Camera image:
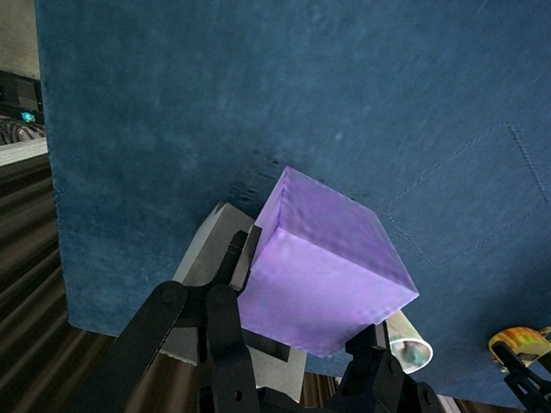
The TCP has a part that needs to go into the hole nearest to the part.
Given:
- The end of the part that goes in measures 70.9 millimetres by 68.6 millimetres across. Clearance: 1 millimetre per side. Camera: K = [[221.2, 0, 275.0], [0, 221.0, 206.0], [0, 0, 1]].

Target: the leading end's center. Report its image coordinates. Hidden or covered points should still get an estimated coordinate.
[279, 290]

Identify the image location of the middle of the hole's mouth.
[262, 295]

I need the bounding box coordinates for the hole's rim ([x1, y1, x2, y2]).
[200, 235, 304, 363]

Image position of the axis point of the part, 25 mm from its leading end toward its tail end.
[297, 269]

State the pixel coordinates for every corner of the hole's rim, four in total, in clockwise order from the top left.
[240, 235], [304, 274], [287, 363], [200, 325]

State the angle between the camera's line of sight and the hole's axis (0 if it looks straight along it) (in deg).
33

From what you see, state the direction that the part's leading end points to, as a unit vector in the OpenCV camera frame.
[-0.45, 0.74, 0.50]

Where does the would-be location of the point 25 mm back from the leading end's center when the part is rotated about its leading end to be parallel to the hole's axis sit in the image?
[302, 285]

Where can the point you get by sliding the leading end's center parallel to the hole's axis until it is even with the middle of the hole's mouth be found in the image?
[261, 295]

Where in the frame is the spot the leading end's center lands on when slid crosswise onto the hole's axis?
[280, 291]

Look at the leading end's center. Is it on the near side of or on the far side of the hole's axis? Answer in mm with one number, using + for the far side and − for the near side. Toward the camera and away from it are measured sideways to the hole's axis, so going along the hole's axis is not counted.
-0.7

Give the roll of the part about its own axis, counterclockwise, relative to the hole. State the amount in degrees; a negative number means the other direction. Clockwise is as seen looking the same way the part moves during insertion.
-1

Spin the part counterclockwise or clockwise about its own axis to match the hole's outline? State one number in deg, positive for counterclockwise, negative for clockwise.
1

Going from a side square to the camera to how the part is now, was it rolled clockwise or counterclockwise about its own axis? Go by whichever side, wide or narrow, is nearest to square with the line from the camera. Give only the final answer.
counterclockwise

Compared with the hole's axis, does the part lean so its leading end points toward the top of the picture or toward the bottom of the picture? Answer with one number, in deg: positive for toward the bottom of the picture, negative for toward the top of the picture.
24

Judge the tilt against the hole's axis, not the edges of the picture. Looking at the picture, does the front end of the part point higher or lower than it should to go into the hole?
lower

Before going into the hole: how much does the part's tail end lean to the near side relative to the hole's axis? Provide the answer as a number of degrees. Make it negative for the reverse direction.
-1
